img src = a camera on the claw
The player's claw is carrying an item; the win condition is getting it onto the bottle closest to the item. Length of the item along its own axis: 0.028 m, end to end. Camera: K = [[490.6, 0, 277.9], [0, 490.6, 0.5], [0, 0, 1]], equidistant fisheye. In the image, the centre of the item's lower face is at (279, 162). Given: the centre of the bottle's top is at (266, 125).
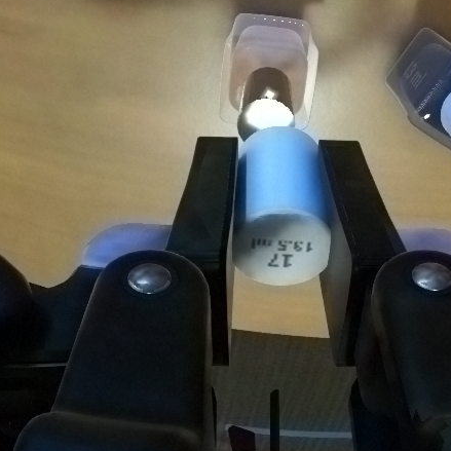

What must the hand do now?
Swing the item's tail end 3° closer to the camera, pivoting on its leading end. Shift the item 3.0 mm left and 2.3 mm closer to the camera. Then guide it straight on.
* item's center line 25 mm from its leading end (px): (281, 241)
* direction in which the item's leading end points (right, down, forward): [-0.01, -0.21, 0.98]
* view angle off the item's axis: 31°
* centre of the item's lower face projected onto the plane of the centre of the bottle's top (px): (279, 135)
